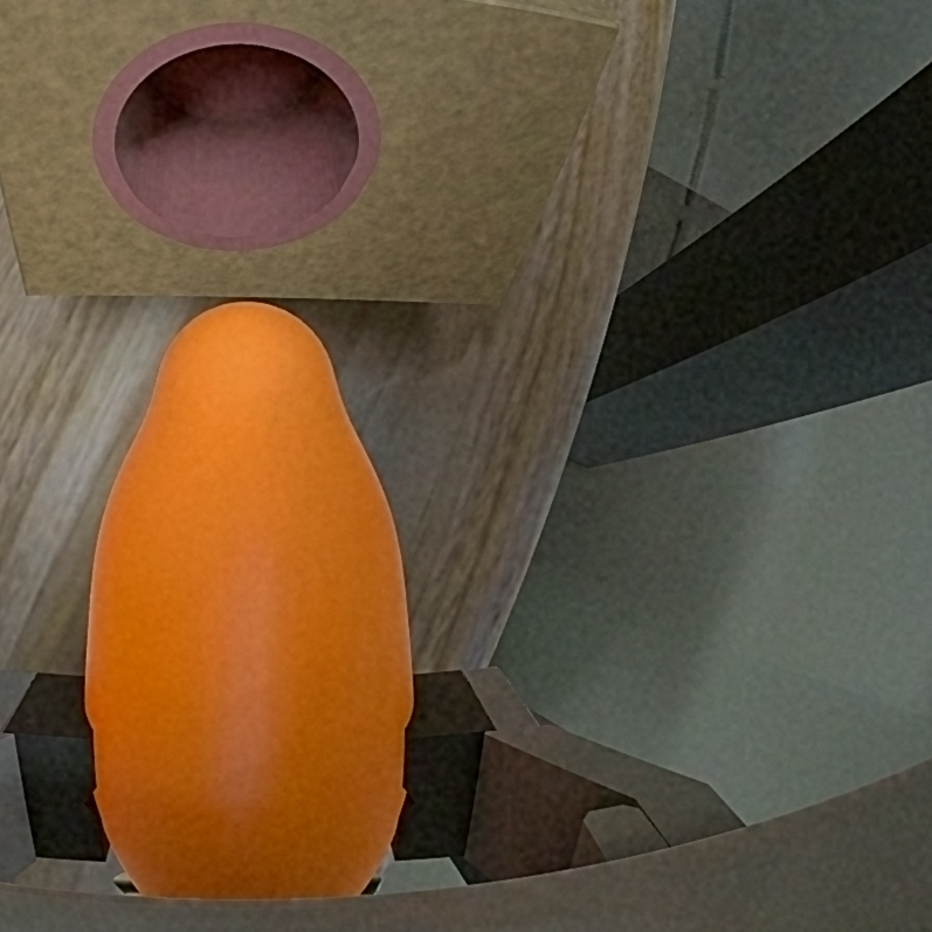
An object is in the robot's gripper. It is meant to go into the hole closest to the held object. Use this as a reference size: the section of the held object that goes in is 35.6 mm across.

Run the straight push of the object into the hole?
No. Swing the object's back end 24° nearer to the camera, pivoting on its leading end. Then push it straight in.
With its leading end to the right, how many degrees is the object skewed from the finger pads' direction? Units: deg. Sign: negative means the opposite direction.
0
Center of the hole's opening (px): (236, 149)
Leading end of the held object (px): (245, 305)
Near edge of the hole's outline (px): (233, 43)
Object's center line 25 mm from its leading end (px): (247, 515)
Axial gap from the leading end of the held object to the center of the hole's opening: 31.7 mm
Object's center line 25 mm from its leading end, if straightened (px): (252, 493)
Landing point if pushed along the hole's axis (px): (240, 147)
